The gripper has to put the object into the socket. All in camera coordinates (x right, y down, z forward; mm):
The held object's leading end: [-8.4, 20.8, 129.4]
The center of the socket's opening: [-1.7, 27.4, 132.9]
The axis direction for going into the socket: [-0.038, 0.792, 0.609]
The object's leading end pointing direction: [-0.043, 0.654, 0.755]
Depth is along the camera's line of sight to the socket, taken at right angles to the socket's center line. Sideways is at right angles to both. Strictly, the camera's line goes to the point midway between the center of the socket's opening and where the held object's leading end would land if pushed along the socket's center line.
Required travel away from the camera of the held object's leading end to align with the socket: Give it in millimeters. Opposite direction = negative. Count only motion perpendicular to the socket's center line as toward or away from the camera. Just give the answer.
-1.4

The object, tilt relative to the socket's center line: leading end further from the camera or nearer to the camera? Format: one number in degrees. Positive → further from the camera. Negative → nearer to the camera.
12

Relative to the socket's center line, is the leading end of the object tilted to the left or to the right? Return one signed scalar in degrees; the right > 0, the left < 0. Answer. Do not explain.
0

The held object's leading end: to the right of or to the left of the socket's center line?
left
